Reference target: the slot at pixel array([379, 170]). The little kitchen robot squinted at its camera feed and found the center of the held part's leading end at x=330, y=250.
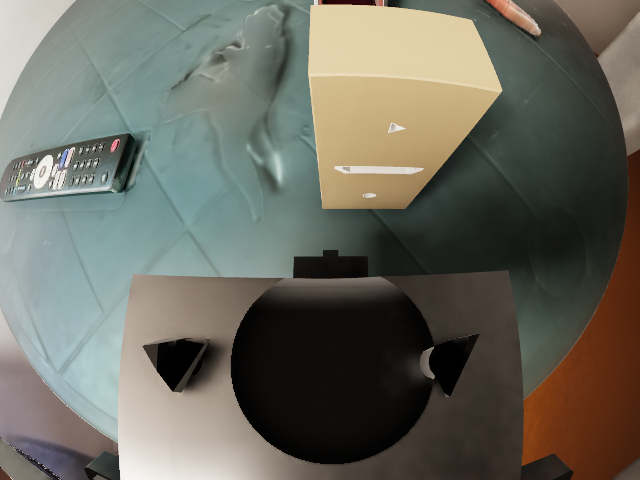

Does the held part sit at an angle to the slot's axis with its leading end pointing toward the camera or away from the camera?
away
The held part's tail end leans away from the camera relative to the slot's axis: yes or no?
no
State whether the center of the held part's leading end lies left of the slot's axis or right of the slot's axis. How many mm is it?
20.7 mm left
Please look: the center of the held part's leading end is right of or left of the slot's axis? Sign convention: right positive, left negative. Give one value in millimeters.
-20.7
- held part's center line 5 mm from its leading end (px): x=330, y=262
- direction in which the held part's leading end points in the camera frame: [0.01, -0.94, 0.34]
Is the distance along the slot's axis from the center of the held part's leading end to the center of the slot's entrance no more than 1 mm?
no
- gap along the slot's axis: 32.7 mm
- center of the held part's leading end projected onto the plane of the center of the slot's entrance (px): x=330, y=173
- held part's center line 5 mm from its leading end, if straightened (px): x=330, y=263
